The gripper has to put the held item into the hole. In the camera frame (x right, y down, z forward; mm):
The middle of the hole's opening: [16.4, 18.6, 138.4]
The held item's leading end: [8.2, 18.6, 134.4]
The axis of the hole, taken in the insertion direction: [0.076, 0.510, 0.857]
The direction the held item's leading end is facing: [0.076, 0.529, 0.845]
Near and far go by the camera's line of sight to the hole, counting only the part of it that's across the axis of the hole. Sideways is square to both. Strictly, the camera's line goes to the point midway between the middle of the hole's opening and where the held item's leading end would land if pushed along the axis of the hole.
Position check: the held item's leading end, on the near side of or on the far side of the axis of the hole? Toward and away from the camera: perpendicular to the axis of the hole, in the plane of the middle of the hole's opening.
Near side
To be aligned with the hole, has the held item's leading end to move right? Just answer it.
Yes
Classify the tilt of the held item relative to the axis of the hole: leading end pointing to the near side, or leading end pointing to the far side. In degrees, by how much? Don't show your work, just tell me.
Near side, 1 degree
